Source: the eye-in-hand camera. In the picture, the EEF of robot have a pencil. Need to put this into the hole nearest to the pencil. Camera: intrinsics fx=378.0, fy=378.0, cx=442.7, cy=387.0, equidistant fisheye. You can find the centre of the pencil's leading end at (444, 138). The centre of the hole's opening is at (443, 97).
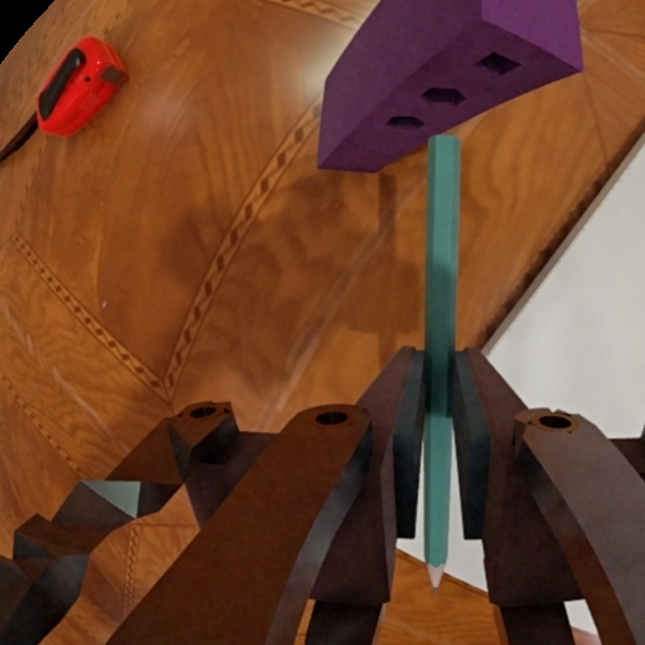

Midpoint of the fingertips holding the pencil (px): (439, 383)
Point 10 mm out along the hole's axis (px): (441, 126)
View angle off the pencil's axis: 70.7°
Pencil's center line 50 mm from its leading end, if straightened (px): (438, 314)
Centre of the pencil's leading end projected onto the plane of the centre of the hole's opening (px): (446, 94)

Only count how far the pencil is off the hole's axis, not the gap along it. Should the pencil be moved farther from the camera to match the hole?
Yes

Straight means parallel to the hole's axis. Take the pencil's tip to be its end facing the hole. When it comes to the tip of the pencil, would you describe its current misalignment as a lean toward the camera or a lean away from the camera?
Toward

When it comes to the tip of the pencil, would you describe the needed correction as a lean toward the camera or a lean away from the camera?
Away
